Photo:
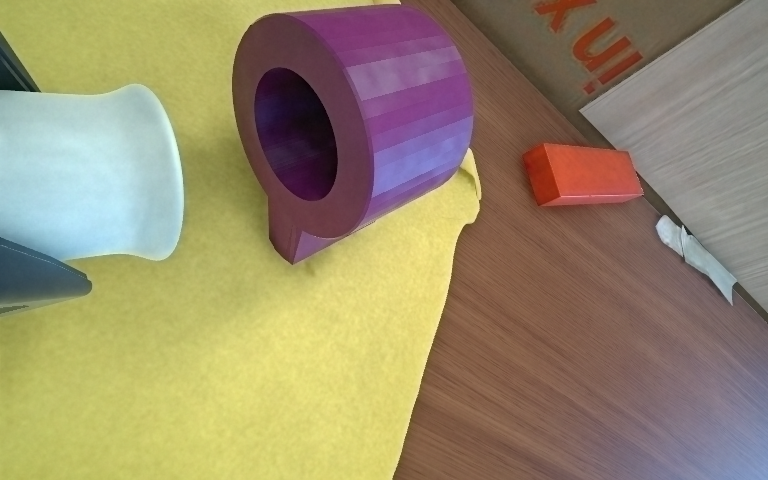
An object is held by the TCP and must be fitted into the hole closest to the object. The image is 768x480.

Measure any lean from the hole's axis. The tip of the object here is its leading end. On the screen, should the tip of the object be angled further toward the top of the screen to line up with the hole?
Yes
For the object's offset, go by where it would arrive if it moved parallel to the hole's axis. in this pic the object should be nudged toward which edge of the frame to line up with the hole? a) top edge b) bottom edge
b
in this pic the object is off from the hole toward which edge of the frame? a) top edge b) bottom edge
a
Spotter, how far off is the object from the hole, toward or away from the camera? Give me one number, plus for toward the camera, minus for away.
+4 mm
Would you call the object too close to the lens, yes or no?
Yes
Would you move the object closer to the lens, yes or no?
No
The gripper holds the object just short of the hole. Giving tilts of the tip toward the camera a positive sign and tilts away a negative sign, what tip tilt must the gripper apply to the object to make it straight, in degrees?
+3.3°
